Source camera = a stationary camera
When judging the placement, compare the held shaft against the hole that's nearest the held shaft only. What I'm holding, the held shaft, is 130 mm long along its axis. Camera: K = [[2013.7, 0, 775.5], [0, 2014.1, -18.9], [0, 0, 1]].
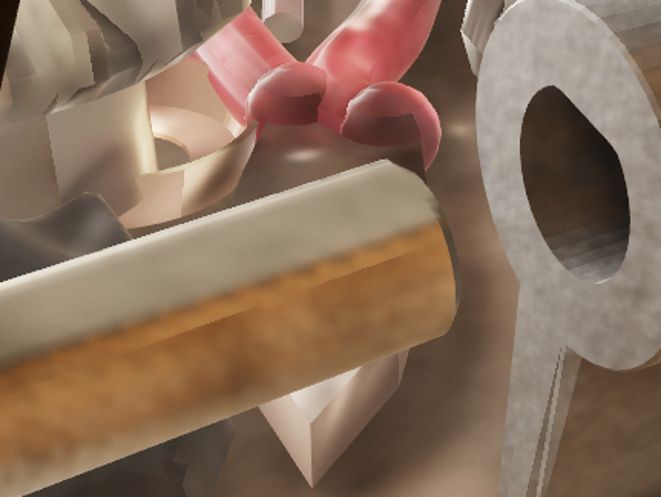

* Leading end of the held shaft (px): [422, 243]
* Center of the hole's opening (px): [573, 184]
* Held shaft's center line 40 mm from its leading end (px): [54, 373]
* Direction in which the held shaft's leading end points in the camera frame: [0.80, -0.24, 0.55]
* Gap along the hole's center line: 18.7 mm
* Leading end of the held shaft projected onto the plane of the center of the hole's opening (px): [569, 199]
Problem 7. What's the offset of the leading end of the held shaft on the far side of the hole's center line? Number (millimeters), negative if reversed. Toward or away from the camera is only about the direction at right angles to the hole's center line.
1.8
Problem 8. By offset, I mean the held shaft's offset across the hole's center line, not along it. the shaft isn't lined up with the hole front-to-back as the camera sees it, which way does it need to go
forward, toward the camera
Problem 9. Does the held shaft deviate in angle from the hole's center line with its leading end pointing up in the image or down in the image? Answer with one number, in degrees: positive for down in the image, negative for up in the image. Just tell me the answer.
-2
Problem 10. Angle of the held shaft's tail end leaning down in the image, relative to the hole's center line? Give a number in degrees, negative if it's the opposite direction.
2
